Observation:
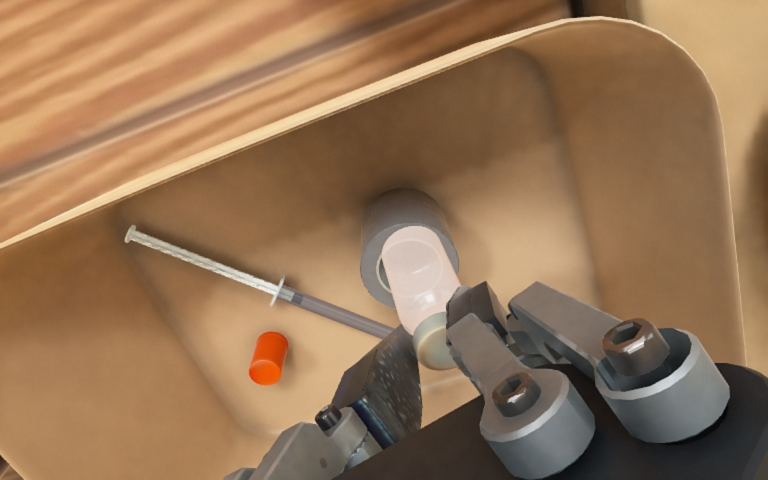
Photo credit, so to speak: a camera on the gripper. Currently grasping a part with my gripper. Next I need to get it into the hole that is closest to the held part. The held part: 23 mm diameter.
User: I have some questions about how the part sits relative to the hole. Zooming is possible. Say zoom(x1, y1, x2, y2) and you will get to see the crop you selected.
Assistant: zoom(270, 60, 570, 360)
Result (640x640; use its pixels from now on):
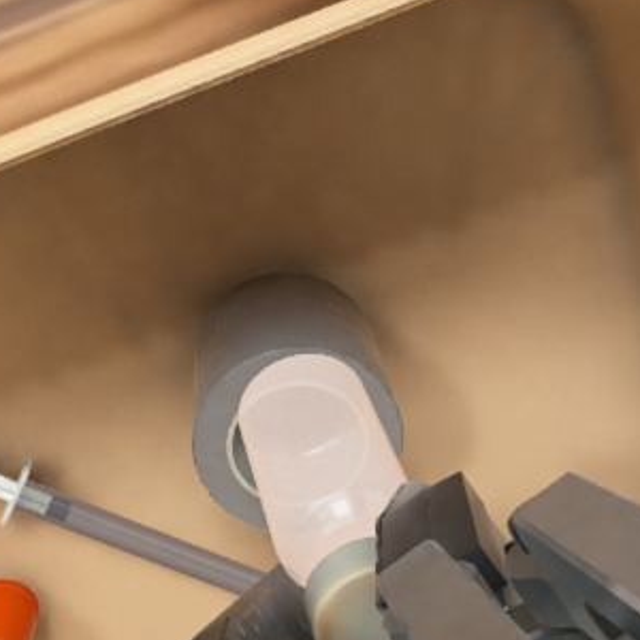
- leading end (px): [299, 403]
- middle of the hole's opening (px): [298, 445]
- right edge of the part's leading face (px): [361, 389]
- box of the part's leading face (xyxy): [237, 350, 361, 454]
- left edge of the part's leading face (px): [237, 418]
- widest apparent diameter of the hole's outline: 133 px
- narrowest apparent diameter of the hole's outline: 116 px
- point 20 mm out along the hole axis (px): [306, 498]
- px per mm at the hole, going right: 5.1
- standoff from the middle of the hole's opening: 1.55 cm
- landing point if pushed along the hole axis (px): [293, 368]
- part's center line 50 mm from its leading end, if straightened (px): [327, 565]
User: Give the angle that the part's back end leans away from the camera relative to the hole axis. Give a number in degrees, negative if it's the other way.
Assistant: 11
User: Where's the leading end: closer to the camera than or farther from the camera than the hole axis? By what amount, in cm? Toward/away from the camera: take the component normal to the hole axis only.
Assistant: closer, 1.68 cm
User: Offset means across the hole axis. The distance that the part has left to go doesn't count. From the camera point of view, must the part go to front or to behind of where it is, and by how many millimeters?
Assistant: To behind, 16.8 mm
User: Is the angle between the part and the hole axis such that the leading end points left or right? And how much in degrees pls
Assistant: left, 7°
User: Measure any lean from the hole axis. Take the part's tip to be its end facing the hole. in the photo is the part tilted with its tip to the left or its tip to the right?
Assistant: left
